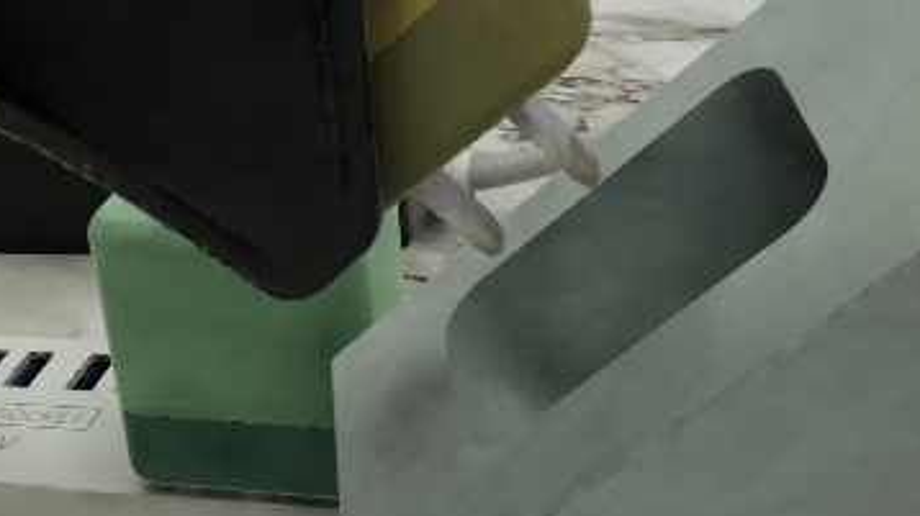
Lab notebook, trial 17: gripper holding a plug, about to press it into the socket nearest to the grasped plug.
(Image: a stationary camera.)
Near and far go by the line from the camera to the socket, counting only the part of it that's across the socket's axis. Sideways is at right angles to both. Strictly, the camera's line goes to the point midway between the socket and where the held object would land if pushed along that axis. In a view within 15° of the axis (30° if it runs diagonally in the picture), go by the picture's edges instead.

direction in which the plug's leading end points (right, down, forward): [0.76, 0.56, 0.34]
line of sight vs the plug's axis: 65 degrees
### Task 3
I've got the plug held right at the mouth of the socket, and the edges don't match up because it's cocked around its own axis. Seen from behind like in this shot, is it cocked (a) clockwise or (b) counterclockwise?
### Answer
a
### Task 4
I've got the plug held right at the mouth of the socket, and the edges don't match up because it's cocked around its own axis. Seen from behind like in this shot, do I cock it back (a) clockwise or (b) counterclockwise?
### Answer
b
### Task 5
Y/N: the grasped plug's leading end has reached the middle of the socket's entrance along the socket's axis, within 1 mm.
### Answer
no
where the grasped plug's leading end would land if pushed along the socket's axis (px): x=598, y=258
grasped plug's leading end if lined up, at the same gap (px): x=563, y=210
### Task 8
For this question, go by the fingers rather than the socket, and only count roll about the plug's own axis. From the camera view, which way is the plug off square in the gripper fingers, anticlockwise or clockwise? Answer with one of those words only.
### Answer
clockwise
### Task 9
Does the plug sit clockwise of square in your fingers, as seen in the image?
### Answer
Yes
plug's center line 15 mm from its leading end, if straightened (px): x=449, y=120
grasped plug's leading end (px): x=546, y=210
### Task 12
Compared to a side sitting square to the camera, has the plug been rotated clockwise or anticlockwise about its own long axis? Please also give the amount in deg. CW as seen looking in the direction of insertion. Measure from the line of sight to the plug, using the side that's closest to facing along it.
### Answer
24 degrees clockwise
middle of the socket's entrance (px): x=615, y=259
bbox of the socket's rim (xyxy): [440, 49, 843, 470]
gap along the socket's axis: 8.3 mm
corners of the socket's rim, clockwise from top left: x=440, y=311, x=765, y=49, x=843, y=190, x=464, y=470
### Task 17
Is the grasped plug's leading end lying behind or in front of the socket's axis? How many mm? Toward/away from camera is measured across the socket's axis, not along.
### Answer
2.7 mm behind
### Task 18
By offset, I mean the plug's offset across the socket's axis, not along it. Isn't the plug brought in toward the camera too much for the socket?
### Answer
No
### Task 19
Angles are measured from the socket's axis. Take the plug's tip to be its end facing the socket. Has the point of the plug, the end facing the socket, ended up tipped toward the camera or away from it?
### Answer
Toward the camera
